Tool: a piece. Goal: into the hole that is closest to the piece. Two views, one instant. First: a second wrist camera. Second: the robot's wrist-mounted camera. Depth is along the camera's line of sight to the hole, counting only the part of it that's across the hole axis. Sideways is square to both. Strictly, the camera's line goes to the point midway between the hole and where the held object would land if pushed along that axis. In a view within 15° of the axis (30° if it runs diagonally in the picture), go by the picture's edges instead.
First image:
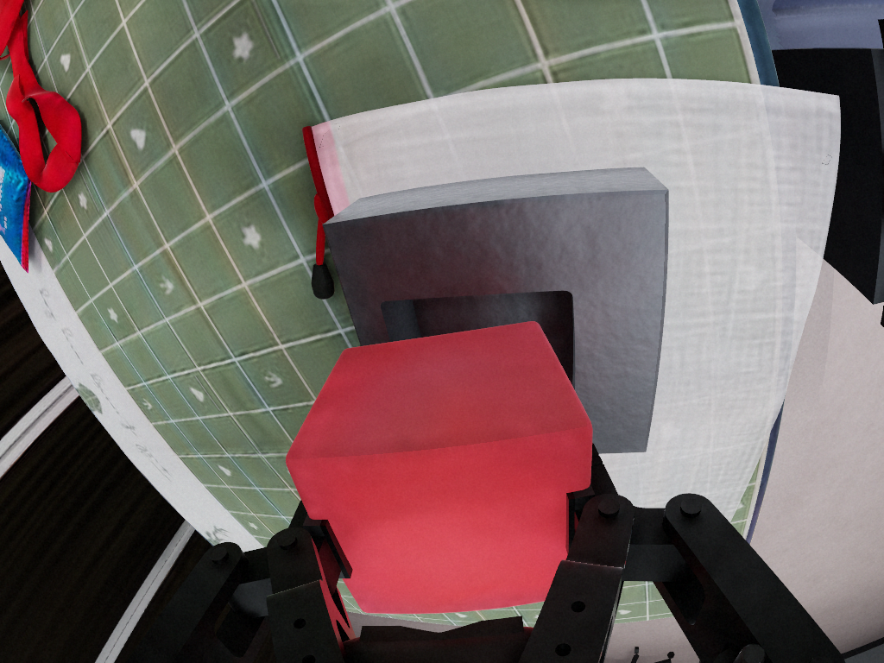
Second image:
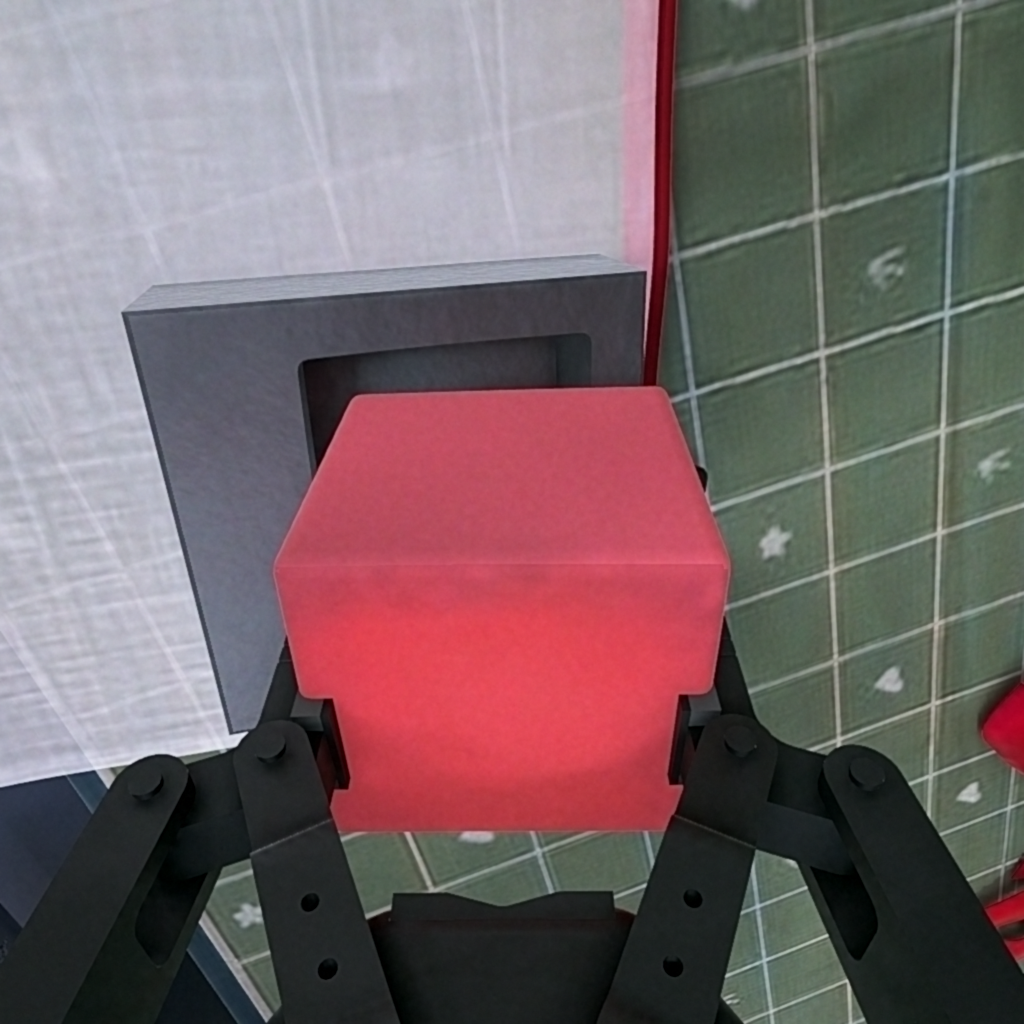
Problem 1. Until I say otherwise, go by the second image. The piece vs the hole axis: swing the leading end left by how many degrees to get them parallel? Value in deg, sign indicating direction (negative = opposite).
+16
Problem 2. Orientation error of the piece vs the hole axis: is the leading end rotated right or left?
right
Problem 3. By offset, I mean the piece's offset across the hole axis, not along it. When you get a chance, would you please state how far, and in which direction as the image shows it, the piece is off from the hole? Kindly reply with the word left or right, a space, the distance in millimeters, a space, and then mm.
right 8 mm
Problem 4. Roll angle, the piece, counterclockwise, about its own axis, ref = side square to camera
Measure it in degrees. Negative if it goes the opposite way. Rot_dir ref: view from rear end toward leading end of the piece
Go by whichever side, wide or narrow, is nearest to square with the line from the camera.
+2
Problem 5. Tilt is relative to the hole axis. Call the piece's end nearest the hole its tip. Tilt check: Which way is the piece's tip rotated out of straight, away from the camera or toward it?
The tip is rotated 3° toward the camera.
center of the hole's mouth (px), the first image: (484, 373)
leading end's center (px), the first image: (452, 414)
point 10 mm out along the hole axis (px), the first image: (480, 388)
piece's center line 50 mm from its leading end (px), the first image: (453, 506)
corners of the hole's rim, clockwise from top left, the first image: (378, 301), (572, 289), (575, 435), (418, 433)
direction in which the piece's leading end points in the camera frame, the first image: [0.02, -0.38, 0.93]
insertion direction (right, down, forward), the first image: [0.22, -0.53, 0.82]
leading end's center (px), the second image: (508, 513)
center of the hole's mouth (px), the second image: (457, 479)
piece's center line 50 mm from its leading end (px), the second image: (506, 655)
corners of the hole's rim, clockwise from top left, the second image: (291, 358), (591, 330), (590, 576), (334, 616)
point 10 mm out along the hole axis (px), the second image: (463, 493)
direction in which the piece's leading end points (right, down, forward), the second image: [0.00, -0.56, 0.83]
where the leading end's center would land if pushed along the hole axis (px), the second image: (487, 475)
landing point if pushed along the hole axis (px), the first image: (465, 374)
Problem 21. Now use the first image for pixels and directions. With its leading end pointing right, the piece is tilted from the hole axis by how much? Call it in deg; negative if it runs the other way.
-10
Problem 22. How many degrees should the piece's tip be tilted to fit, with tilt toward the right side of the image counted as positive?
10°
